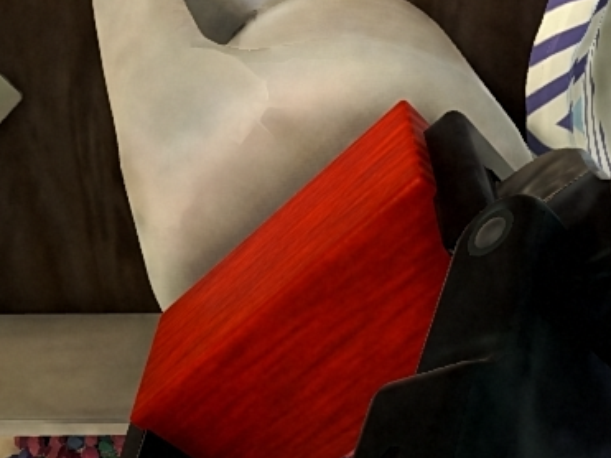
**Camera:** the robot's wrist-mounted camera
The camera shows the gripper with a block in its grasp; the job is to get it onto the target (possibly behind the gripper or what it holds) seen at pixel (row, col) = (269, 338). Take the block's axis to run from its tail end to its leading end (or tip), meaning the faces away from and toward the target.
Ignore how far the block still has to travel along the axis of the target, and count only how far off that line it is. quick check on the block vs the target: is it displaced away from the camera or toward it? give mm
toward the camera, 3.0 mm
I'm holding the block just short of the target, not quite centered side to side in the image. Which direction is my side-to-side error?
Leftward.
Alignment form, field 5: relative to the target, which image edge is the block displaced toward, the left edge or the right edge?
Left edge
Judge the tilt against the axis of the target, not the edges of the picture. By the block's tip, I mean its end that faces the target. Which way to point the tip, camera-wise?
Away from the camera.
